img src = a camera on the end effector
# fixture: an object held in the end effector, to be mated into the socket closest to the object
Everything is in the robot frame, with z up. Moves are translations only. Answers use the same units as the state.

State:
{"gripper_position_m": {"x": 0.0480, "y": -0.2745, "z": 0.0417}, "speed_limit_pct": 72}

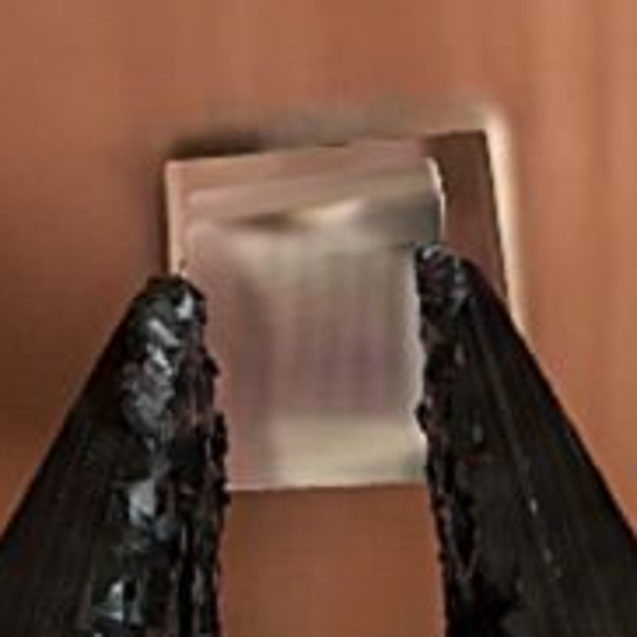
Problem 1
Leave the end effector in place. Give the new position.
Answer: {"x": 0.0480, "y": -0.2745, "z": 0.0417}
